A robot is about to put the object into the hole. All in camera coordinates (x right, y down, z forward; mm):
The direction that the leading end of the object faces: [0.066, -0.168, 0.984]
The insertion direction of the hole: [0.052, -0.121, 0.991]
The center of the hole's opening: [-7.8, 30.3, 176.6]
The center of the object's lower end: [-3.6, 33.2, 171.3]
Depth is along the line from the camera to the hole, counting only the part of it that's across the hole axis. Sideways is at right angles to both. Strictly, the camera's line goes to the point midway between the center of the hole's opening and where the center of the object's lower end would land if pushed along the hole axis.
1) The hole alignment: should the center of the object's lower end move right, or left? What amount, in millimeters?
5.0 mm left
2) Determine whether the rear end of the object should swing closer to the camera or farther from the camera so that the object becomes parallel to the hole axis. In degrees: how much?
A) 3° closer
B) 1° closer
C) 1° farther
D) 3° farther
A
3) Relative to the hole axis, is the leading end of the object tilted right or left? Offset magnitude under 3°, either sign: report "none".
none
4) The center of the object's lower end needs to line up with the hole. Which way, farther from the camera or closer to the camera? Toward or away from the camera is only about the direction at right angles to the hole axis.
closer
